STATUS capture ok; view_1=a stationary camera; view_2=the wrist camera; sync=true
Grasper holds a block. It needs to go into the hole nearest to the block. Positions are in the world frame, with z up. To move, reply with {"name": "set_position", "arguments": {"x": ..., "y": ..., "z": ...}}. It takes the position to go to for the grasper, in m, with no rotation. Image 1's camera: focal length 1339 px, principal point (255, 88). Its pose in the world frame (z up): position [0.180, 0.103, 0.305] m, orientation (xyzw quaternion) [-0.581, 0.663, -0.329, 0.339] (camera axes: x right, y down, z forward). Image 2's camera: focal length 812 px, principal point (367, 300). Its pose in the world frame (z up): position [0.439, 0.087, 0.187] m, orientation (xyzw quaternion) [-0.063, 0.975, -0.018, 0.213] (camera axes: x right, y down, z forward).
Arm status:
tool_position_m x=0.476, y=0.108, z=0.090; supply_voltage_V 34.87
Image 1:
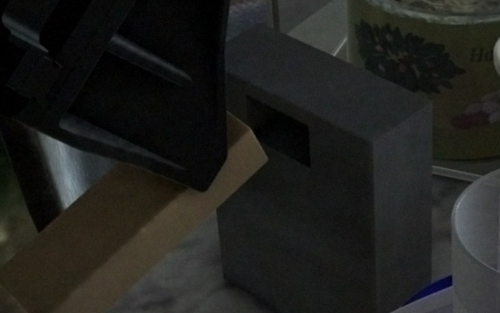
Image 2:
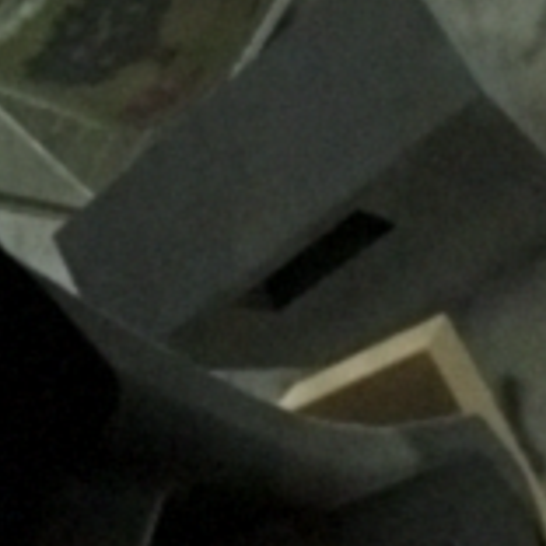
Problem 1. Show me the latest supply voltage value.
34.87 V
